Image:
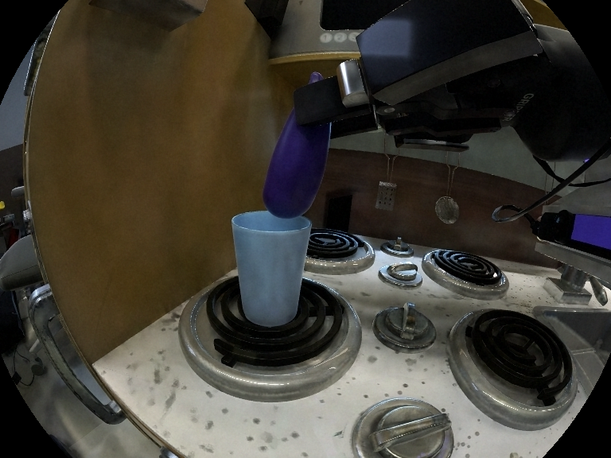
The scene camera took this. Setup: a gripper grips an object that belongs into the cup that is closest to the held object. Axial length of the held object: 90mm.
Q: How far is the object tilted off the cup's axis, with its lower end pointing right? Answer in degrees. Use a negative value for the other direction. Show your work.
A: Lower end at (281,217)
50 mm back along its center line: (304,134)
If it were straight, that would be at (286,131)
The difference has a component of 17.7 px right
At about 1.79 px/mm, that's 17.7 / 1.79 = 9.9 mm
Its top leans asin(9.9 / 50) = 11° that way, so its lower end points left
Answer: -11
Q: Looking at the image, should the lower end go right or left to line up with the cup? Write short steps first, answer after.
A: Lower end at (281,217), cup at (271,219)
Gap along the axis ≈ 2.0 mm
Pushed straight in, it lands at (281,220)
Its miss has a component of 9.2 px right
Scale that way ≈ 1.67 px/mm
Offset = 9.2 / 1.67 = 5.5 mm
Answer: Left
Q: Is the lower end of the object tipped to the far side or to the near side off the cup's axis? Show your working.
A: If it were straight, the object would be seen about 76° from end-on
It's seen about 73° from end-on
Its top leans 76 - 73 = 3° to the near side, so its lower end points to the far side
Answer: Far side
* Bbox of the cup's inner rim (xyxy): [233, 211, 310, 231]
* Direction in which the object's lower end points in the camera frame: [-0.28, 0.91, 0.31]
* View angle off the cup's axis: 75 degrees
